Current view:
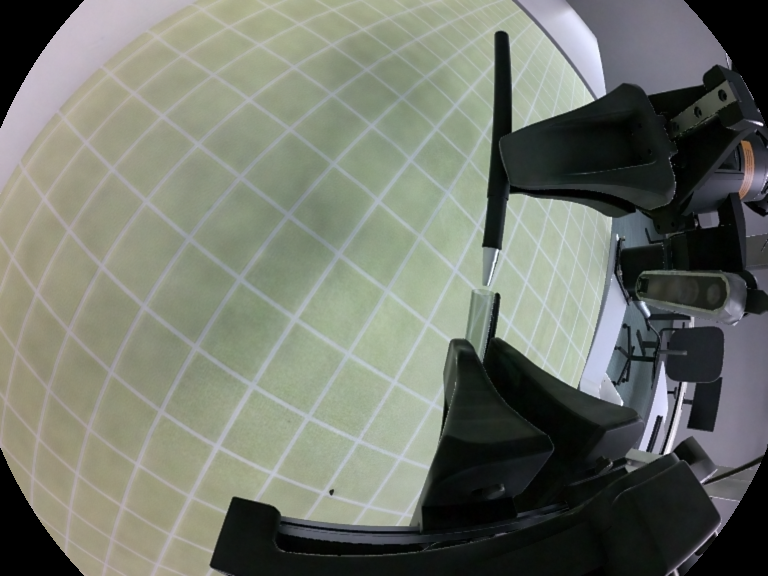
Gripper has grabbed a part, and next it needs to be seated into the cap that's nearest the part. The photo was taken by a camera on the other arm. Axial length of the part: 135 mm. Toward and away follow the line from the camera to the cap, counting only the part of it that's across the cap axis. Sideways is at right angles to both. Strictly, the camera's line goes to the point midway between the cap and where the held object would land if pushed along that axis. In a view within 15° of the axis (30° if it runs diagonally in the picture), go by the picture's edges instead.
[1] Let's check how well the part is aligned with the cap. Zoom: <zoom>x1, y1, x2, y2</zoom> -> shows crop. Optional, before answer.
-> <zoom>420, 210, 530, 320</zoom>
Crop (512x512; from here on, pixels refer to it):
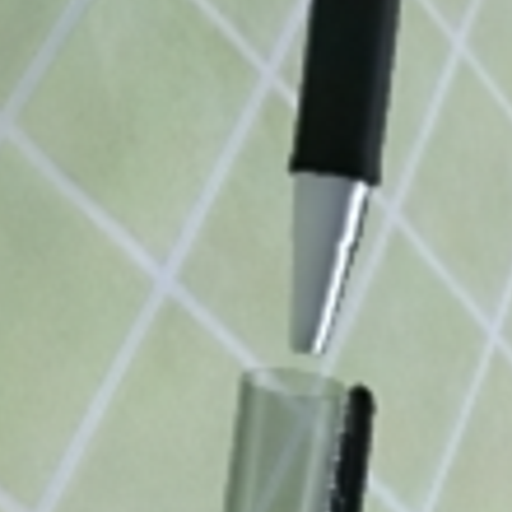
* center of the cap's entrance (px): [294, 382]
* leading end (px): [306, 353]
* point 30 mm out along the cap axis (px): [331, 36]
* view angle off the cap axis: 76°
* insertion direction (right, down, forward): [-0.05, 0.97, 0.25]
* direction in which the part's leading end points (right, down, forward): [-0.15, 0.98, 0.10]
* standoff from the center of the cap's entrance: 0.0024 m
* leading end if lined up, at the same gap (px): [297, 355]
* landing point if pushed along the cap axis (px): [302, 379]
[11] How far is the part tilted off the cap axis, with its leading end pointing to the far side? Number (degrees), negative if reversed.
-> -11
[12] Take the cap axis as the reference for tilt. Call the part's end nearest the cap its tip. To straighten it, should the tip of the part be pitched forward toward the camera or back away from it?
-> The tip should be pitched back away from the camera.
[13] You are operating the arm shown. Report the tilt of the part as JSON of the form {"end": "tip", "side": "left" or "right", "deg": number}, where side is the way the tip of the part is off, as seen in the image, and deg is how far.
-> {"end": "tip", "side": "left", "deg": 2}
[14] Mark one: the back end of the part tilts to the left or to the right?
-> right
